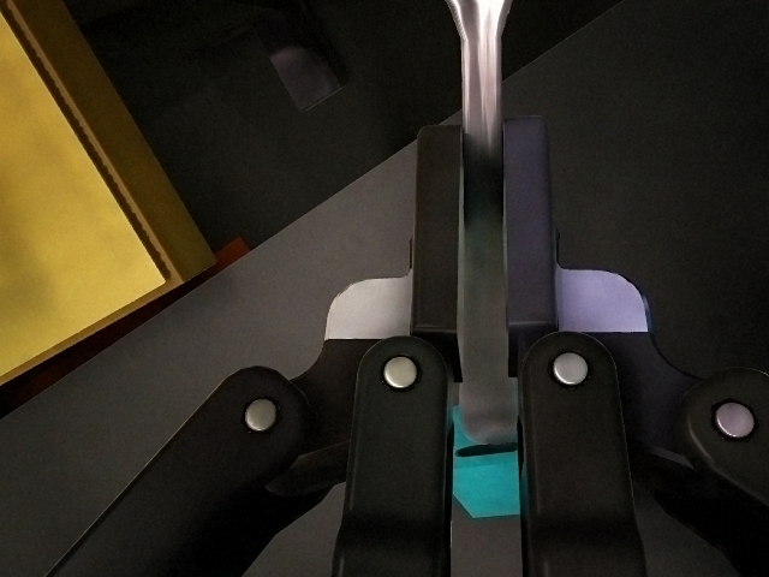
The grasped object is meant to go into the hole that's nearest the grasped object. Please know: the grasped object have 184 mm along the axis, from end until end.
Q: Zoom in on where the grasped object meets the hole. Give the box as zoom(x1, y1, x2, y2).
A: zoom(330, 310, 540, 520)
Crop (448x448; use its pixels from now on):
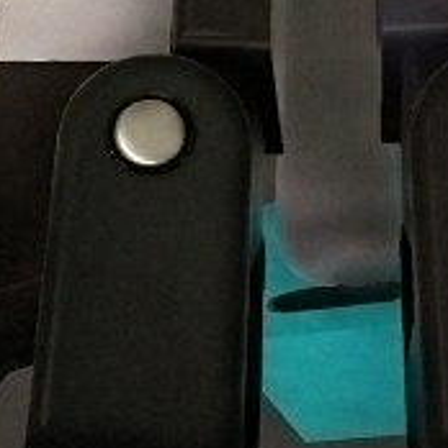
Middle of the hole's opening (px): [336, 295]
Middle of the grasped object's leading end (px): [343, 281]
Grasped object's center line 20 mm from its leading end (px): [338, 190]
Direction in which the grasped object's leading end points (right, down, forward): [0.13, 0.67, 0.73]
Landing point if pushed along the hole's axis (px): [350, 293]
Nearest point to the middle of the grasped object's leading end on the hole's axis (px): [328, 284]

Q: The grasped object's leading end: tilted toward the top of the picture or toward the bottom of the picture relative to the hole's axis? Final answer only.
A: Down

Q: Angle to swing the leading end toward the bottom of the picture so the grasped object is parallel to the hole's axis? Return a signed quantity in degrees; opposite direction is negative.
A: -3

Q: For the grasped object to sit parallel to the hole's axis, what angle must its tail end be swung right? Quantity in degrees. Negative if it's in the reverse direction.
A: -15

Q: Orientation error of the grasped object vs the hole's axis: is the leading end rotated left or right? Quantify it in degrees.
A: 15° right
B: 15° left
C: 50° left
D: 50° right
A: B
